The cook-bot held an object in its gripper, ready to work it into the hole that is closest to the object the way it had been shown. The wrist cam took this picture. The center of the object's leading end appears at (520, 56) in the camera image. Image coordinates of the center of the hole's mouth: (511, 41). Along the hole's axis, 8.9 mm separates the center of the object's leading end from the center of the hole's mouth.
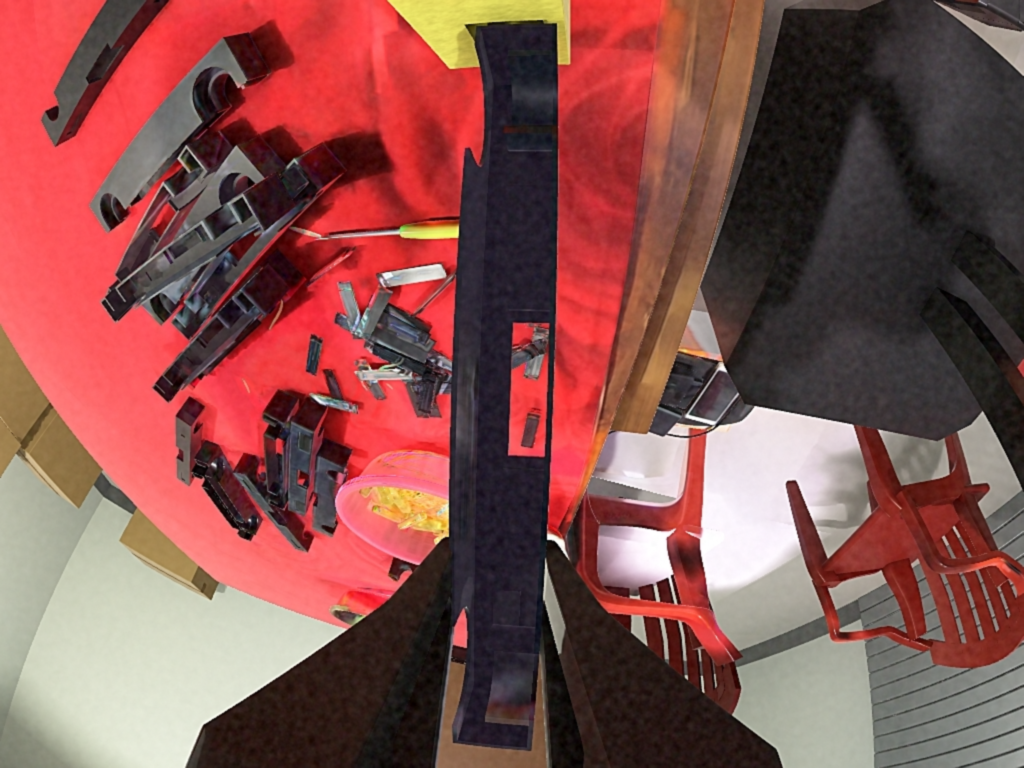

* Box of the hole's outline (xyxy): [464, 20, 551, 60]
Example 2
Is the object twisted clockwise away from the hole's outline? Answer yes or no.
Yes
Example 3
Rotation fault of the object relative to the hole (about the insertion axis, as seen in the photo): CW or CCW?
CW
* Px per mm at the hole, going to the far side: 1.2
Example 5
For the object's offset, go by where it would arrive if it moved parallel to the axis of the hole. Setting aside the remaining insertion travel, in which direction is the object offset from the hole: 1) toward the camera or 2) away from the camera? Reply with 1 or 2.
1
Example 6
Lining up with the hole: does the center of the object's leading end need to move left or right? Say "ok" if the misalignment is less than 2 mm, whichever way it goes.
Left
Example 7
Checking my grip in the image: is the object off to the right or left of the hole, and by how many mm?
Right, 2.9 mm
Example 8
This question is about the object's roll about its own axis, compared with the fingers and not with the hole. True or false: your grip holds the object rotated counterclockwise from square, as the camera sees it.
True
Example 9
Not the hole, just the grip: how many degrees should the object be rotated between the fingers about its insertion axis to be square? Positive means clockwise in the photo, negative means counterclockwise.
6°
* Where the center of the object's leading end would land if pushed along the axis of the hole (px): (521, 31)
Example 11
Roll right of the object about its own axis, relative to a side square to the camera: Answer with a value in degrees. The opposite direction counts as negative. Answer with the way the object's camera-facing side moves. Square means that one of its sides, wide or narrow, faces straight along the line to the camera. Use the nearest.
-6
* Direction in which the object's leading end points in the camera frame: [0.03, -1.00, -0.01]
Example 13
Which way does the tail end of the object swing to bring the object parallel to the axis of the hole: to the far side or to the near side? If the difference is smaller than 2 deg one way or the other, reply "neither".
Far side
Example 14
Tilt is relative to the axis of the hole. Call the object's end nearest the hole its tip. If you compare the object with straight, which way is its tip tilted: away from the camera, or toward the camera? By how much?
Away from the camera, 18 degrees
